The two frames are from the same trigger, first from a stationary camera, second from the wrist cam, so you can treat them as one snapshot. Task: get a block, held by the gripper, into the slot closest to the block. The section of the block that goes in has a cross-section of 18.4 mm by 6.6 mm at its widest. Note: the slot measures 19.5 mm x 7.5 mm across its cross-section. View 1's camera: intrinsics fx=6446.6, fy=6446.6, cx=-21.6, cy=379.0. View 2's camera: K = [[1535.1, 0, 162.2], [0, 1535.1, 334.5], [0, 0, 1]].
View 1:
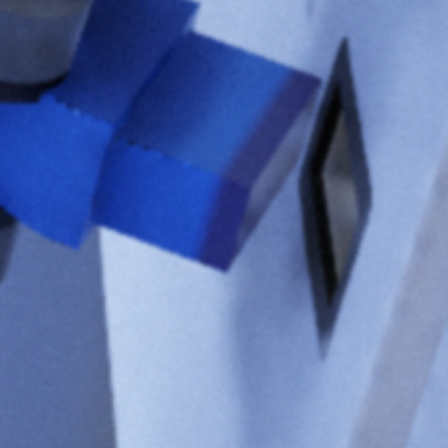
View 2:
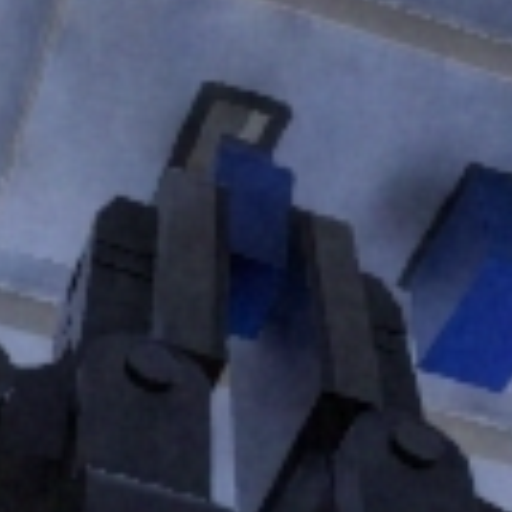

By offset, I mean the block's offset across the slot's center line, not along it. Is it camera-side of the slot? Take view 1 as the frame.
Yes.
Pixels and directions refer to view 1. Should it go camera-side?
No.
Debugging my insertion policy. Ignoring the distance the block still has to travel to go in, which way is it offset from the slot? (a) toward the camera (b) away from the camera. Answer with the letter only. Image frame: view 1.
a
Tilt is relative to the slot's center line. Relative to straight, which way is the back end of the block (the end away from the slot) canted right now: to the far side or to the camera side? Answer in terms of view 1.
Far side
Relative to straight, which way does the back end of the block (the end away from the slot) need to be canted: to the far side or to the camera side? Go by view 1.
Camera side
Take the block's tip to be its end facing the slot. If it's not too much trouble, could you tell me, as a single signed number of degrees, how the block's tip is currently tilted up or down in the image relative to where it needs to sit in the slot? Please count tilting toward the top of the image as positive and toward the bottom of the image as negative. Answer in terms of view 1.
-8°
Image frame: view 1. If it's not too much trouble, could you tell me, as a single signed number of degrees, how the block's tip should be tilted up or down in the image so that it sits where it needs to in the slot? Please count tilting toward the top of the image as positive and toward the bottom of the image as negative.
+8°
